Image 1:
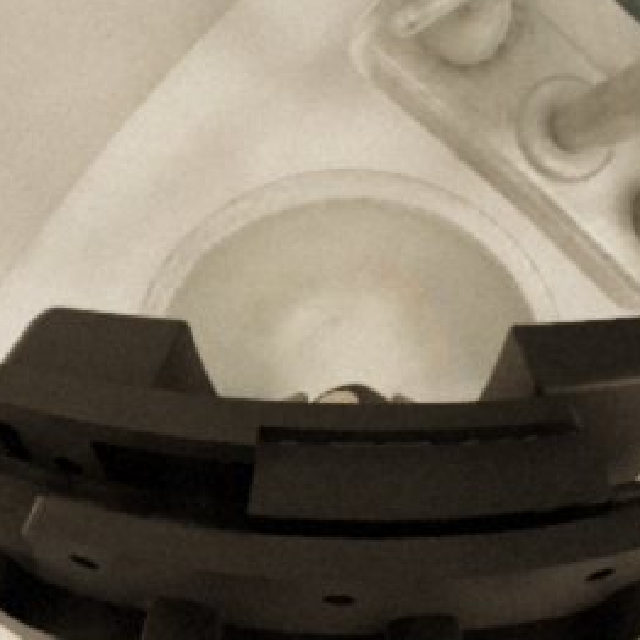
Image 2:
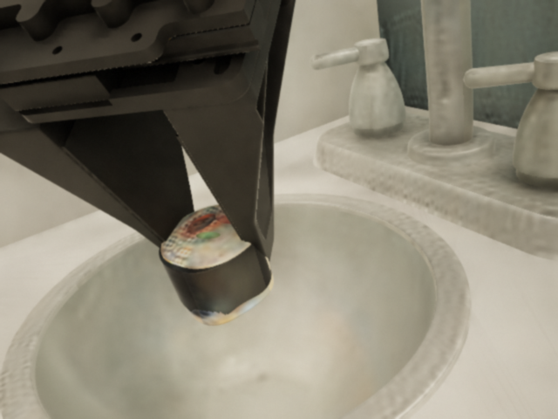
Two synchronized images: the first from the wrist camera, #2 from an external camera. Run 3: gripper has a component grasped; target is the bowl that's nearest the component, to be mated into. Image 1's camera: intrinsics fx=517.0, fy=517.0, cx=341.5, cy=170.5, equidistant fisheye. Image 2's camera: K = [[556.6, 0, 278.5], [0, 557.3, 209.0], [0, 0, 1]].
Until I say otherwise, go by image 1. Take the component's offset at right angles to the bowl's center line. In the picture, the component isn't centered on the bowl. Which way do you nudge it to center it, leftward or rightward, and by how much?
Leftward, 1.6 mm

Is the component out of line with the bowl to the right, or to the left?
right

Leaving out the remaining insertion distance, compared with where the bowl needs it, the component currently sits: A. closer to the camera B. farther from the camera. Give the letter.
B

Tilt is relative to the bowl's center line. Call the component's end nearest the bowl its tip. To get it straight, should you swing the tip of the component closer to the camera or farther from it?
farther

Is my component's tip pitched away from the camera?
No.

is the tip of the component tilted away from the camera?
no
